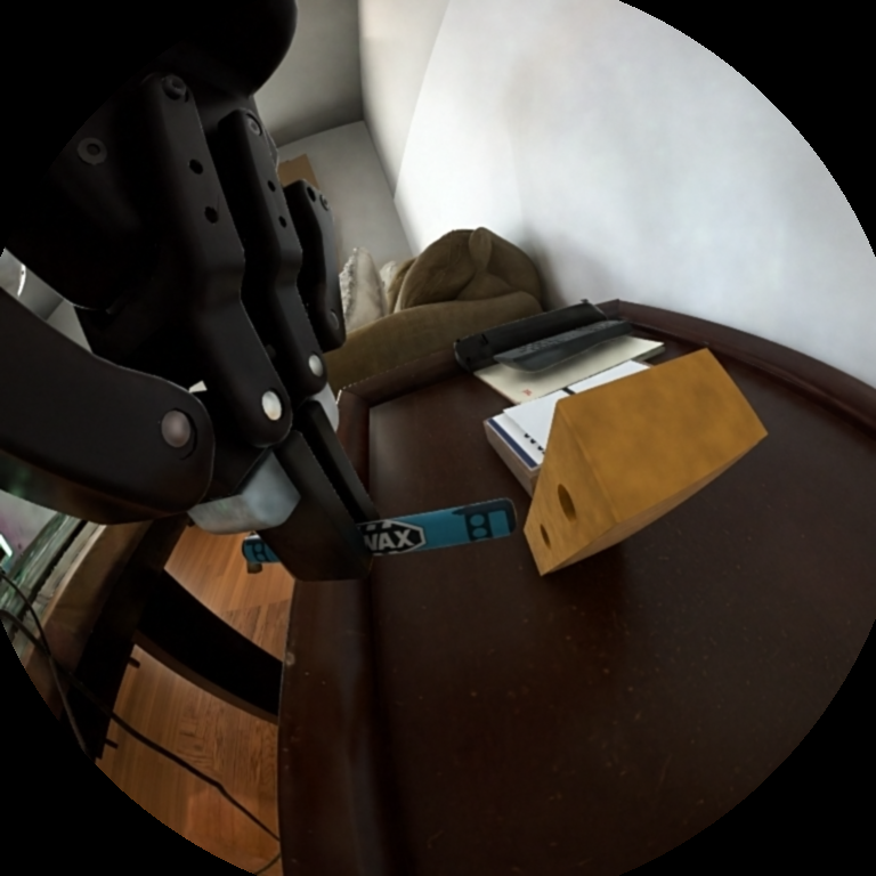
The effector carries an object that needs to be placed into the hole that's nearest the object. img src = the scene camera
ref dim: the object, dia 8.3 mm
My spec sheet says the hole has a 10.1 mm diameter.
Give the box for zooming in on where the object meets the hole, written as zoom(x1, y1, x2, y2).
zoom(390, 390, 620, 620)
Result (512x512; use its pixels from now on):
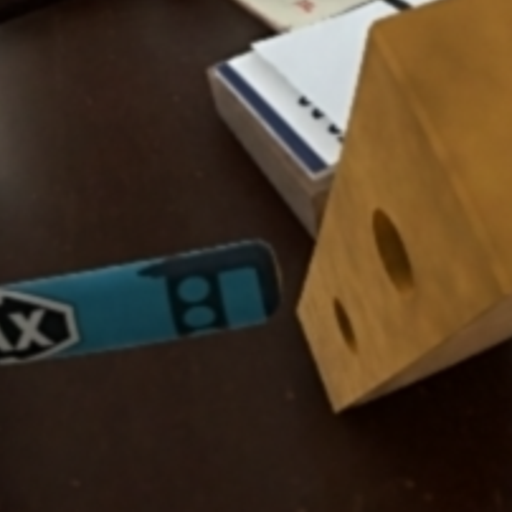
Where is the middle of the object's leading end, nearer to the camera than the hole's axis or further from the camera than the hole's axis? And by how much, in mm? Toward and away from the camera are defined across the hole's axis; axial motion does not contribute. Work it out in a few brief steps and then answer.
Leading end at (280, 274), hole at (392, 253)
Gap along the axis ≈ 12.2 mm
Pushed straight in, it lands at (392, 231)
Its miss has a component of 7.9 px nearer to the camera
Scale that way ≈ 2.72 px/mm
Offset = 7.9 / 2.72 = 2.9 mm
Final answer: 2.9 mm nearer
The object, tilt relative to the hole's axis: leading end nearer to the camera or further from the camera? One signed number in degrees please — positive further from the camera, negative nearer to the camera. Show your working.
If it were straight, the object would be seen about 83° from end-on
It's seen about 89° from end-on
Its tail end leans 89 - 83 = 6° further from the camera, so its leading end points nearer to the camera
Final answer: -6
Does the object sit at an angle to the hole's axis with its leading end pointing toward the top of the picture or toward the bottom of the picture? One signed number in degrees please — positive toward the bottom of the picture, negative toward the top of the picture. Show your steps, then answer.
Leading end at (280, 274)
20 mm back along its center line: (85, 310)
If it were straight, that would be at (87, 340)
The difference has a component of 29.6 px toward the top of the picture
At about 9.86 px/mm, that's 29.6 / 9.86 = 3.0 mm
Its tail end leans asin(3.0 / 20) = 9° that way, so its leading end points toward the bottom of the picture
Final answer: +9
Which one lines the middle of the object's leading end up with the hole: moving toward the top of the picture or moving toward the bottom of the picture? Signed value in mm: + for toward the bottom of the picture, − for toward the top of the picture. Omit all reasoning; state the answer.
+2.2
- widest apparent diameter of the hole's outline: 95 px
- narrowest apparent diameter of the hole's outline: 26 px
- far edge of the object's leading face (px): (280, 276)
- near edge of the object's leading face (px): (281, 273)
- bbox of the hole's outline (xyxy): [372, 209, 413, 298]
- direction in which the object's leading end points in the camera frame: [0.96, -0.22, -0.17]
